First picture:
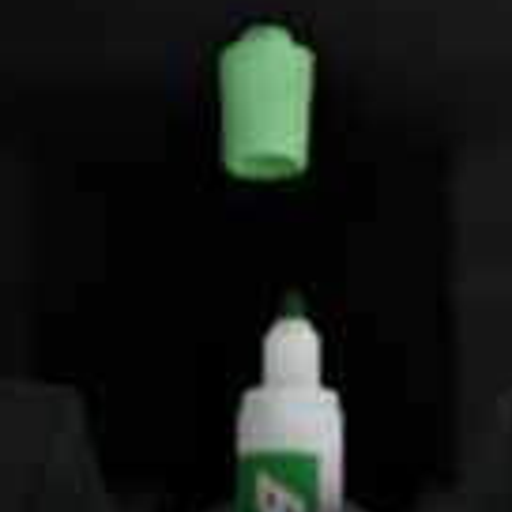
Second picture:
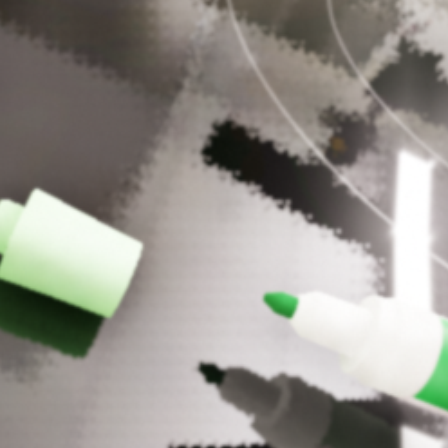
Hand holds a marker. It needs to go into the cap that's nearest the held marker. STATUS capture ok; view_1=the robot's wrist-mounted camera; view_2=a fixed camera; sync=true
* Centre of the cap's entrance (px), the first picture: (264, 166)
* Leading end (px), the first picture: (292, 289)
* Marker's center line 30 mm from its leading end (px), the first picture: (289, 456)
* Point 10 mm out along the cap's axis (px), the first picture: (263, 216)
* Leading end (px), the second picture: (264, 296)
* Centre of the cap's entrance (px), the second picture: (125, 280)
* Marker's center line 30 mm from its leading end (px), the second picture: (413, 354)
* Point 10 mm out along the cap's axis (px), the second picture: (172, 301)
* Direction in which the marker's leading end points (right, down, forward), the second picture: [-0.93, -0.36, 0.05]
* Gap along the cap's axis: 25.5 mm
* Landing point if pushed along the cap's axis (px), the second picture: (143, 242)
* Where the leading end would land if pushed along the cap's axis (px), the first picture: (292, 156)

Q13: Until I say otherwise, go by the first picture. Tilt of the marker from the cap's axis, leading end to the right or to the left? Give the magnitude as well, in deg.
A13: Right, 1°

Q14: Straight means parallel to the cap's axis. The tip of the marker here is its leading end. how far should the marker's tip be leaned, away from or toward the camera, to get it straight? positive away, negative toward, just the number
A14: -5°

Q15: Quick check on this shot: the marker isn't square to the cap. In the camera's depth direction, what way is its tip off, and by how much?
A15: Away from the camera, 5°

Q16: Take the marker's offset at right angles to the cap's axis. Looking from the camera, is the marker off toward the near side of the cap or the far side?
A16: Near side

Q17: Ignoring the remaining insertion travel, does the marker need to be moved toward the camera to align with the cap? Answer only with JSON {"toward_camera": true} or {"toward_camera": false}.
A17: {"toward_camera": false}

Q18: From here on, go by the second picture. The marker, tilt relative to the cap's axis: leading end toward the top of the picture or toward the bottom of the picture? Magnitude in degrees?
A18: Down, 3°

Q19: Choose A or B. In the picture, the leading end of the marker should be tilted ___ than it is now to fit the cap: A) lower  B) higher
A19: B
